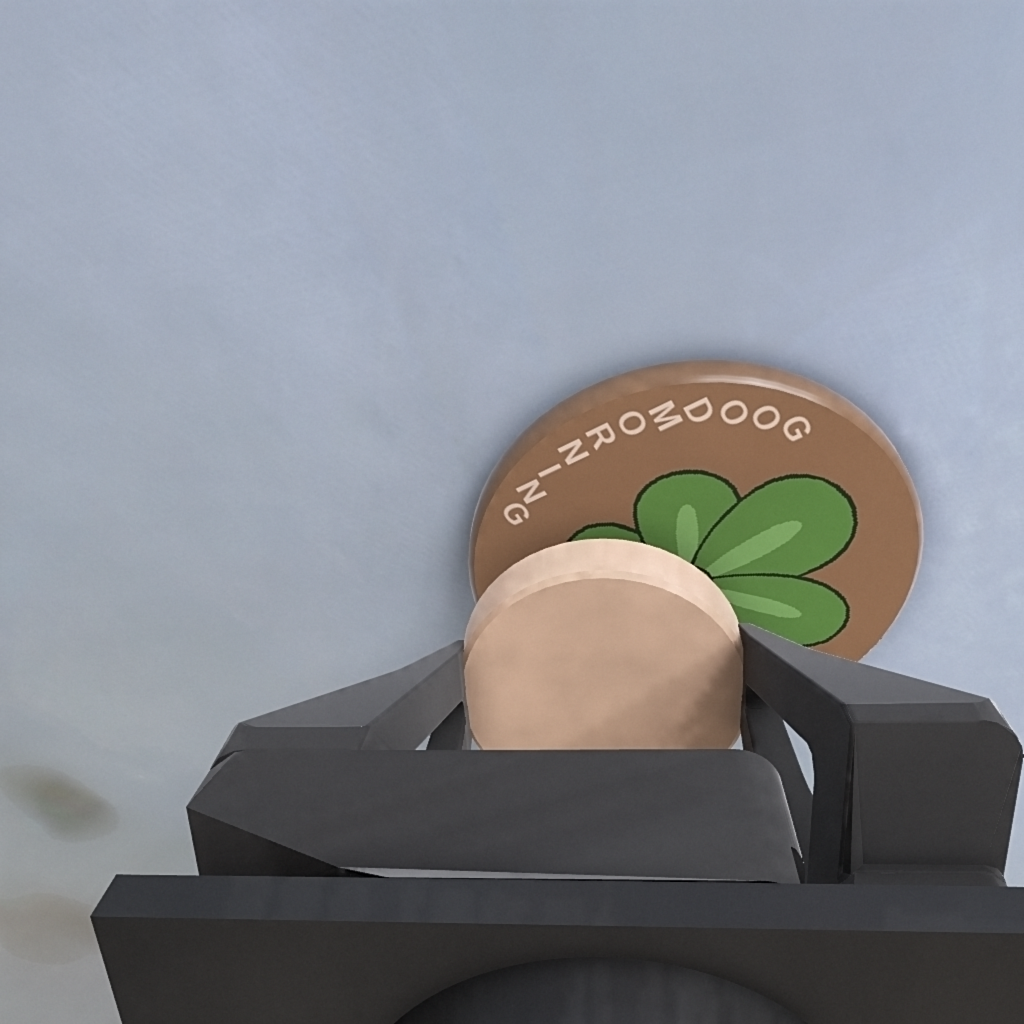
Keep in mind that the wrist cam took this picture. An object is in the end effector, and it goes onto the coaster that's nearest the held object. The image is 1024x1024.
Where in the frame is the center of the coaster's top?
[691, 575]
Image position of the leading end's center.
[602, 655]
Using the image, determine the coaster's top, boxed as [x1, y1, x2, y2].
[471, 378, 921, 727]
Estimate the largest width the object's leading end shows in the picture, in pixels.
278 px
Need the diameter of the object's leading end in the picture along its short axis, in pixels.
225 px
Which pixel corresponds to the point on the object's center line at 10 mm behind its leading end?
[602, 685]
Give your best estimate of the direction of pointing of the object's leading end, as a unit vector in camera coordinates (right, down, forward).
[0.07, -0.47, 0.88]
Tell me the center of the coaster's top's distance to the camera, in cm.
21.8 cm
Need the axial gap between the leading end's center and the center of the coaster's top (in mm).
19.8 mm
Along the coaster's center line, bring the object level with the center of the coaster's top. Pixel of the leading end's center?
[599, 592]
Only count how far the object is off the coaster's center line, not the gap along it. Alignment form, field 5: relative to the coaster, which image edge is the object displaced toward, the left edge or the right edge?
Left edge
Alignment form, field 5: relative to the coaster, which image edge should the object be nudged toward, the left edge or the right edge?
Right edge
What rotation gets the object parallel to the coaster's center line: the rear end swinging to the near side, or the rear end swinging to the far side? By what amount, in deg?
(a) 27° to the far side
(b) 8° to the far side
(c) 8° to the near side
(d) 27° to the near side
b
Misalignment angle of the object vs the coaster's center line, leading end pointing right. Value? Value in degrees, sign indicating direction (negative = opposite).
0
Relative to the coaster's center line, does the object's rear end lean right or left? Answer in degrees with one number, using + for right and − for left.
0
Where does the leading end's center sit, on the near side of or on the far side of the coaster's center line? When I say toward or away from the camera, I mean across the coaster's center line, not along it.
far side
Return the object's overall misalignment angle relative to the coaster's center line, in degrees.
8°
